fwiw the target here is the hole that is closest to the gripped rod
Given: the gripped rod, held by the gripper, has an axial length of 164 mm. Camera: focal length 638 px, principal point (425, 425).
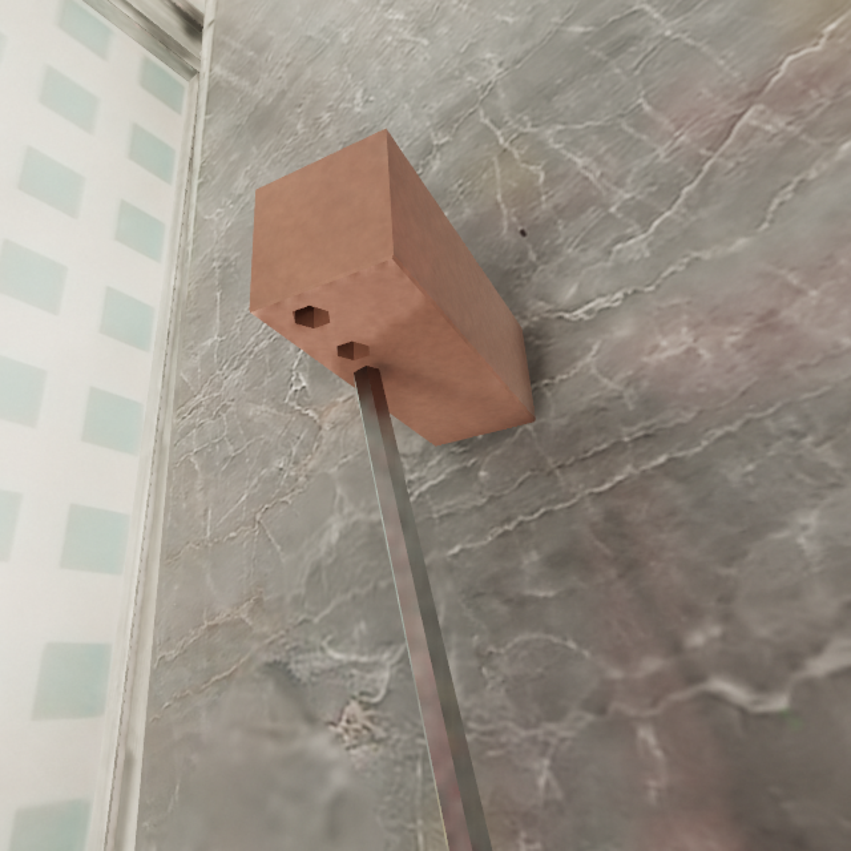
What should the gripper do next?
Tilt the gripped rod's back end 7 deg to the left and 15 deg away from the viewer, pivoting on its leading end. Move the gripped rod 2.2 mm to the left and 3.5 mm toward the viewer. Then slide it straight in.
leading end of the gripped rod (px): (366, 375)
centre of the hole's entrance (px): (353, 350)
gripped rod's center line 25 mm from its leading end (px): (392, 493)
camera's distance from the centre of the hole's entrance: 11.2 cm
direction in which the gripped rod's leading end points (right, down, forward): [-0.21, -0.76, 0.61]
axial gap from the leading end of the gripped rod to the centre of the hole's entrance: 3.0 mm
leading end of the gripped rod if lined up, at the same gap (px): (353, 366)
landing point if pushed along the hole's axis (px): (366, 360)
